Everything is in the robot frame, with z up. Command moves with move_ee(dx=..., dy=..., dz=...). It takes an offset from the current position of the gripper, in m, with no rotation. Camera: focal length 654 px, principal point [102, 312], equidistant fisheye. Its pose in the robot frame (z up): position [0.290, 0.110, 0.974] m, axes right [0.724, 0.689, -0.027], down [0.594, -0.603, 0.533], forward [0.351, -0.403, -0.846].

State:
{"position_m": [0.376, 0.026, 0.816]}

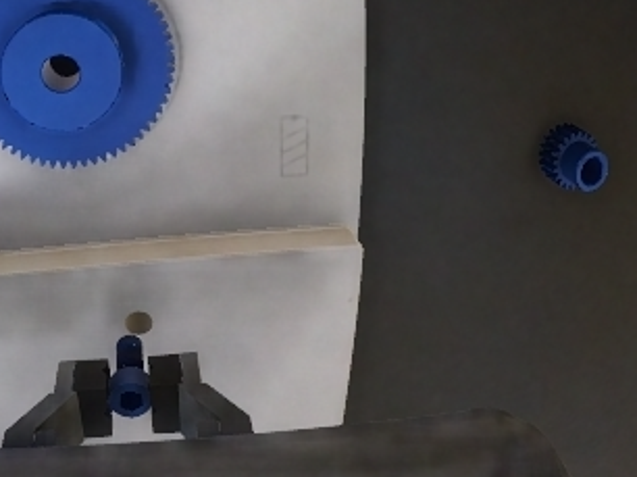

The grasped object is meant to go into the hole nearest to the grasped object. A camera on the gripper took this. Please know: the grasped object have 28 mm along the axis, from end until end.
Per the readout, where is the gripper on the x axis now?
0.376 m
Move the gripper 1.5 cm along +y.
move_ee(dx=0.000, dy=0.015, dz=0.000)
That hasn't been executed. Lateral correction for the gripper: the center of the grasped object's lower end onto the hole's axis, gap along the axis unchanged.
move_ee(dx=0.001, dy=0.003, dz=0.000)
